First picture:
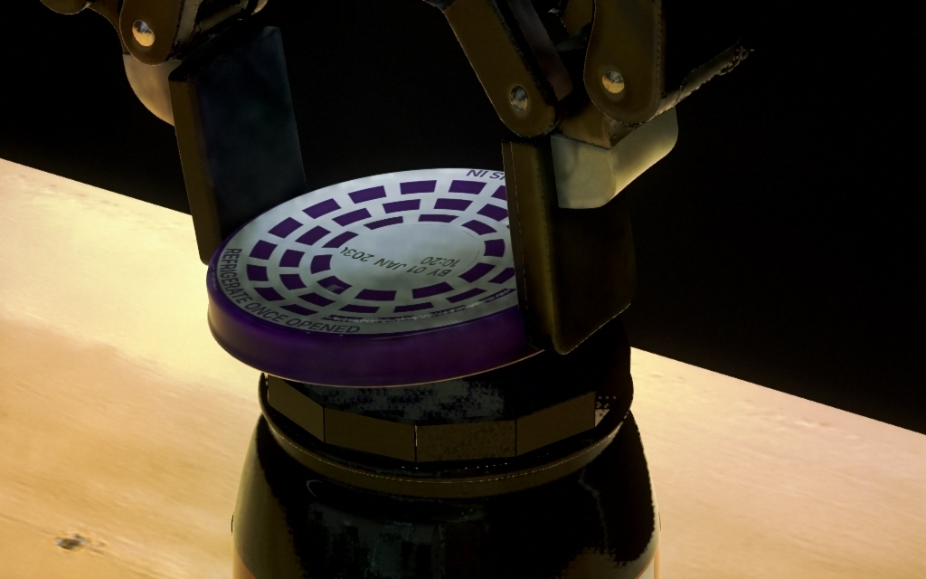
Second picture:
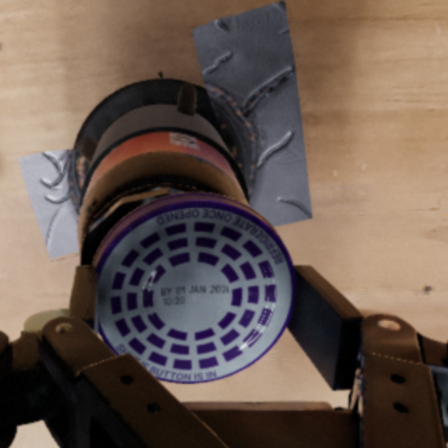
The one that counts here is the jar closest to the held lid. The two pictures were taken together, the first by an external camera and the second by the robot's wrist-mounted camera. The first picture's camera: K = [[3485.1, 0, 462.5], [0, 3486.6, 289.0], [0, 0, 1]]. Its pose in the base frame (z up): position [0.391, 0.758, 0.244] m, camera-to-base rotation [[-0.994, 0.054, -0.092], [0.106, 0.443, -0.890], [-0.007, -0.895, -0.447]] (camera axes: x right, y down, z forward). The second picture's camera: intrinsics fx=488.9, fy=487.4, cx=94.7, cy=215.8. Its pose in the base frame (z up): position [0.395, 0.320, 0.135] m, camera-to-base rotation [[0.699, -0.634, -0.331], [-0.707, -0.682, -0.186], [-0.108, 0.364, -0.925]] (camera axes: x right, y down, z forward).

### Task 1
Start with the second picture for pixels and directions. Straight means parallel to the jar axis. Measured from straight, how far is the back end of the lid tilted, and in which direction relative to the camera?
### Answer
2°, toward the camera
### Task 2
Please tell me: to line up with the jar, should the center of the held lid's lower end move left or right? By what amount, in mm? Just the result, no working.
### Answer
8 mm left
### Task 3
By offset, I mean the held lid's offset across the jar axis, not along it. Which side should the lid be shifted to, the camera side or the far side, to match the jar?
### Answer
The camera side, 2 mm.
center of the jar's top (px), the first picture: [445, 336]
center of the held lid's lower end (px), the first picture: [412, 294]
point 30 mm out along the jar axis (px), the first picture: [443, 168]
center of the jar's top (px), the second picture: [164, 276]
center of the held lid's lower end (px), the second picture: [188, 287]
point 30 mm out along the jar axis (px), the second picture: [167, 326]
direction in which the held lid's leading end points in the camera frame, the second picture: [0.01, -0.33, 0.95]
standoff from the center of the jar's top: 5 mm
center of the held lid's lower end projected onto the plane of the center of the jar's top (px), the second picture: [187, 280]
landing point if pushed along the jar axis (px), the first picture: [412, 320]
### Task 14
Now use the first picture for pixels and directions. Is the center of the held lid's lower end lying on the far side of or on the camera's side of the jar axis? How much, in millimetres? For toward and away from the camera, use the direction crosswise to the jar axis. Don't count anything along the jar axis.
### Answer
6 mm to the far side
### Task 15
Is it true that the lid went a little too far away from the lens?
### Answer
Yes
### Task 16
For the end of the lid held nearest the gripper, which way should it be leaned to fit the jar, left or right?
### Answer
right
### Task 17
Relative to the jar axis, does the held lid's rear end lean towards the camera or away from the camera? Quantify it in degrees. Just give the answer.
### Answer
2° away
